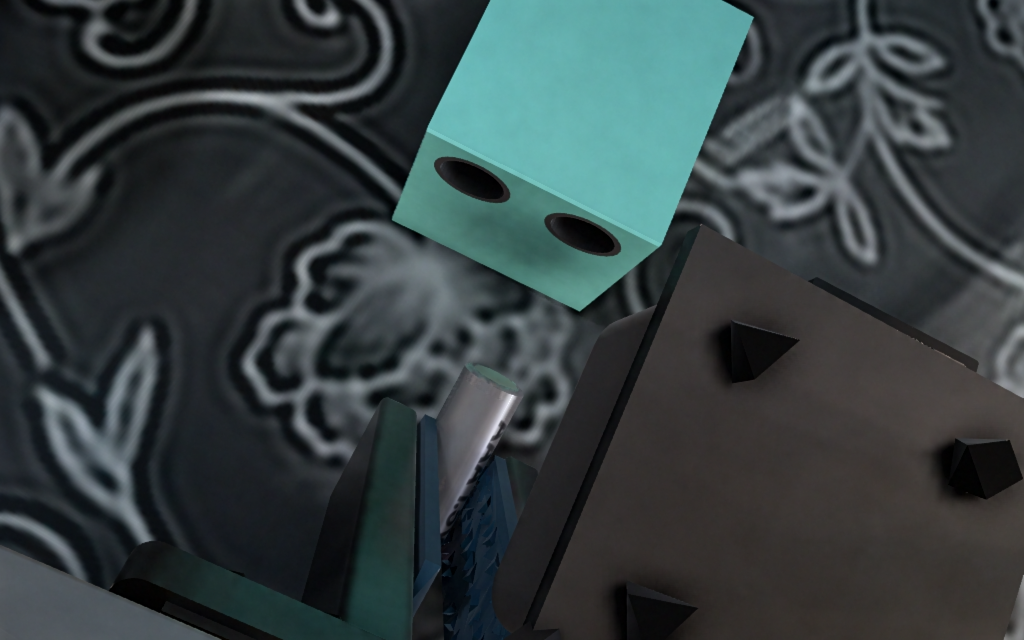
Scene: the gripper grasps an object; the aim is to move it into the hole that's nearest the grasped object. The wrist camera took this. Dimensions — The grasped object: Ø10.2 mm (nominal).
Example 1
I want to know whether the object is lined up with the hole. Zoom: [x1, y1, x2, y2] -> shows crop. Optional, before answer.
[260, 70, 680, 490]
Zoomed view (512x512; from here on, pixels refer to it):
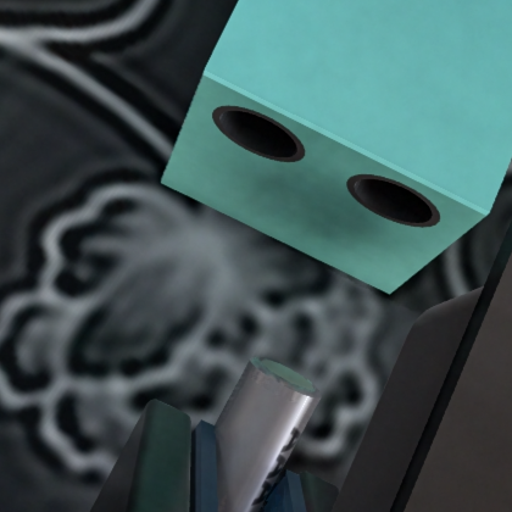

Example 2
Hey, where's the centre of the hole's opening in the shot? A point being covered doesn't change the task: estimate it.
[393, 201]

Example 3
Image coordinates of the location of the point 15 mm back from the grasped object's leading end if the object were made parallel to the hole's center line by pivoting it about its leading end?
[241, 480]

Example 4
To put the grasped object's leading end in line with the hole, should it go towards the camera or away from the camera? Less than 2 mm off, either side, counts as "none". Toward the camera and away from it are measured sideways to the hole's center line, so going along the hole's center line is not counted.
Away

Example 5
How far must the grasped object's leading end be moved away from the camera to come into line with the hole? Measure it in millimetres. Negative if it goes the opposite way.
2.6

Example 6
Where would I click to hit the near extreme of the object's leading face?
[283, 379]

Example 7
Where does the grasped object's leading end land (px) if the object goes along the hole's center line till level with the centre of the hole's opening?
[371, 183]

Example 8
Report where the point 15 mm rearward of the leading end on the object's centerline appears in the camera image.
[233, 474]

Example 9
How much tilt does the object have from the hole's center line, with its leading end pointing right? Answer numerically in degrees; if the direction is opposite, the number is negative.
4.9

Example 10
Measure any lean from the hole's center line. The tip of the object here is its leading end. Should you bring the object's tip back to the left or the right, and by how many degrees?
The left, 4.9°

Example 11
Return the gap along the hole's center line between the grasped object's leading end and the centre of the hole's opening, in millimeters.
28.4 mm

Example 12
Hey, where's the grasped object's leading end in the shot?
[288, 373]

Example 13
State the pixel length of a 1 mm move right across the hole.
7.4

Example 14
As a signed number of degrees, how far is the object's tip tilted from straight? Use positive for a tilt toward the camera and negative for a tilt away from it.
+24.5°

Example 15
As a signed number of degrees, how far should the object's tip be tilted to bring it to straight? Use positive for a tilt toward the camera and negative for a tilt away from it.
-24.5°

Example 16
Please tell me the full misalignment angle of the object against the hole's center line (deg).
25.0°
